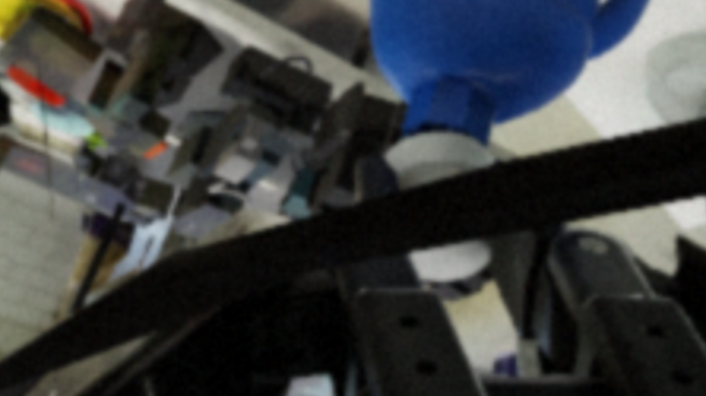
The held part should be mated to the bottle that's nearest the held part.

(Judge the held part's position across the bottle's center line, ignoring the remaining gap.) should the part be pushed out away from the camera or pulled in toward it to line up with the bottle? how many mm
pulled in toward the camera, 2.3 mm
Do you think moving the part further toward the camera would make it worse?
No
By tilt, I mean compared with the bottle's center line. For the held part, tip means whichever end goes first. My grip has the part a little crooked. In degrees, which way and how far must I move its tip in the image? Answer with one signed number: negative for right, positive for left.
-15°
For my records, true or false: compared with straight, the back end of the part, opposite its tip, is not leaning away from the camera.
True
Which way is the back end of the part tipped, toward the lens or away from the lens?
Toward the lens
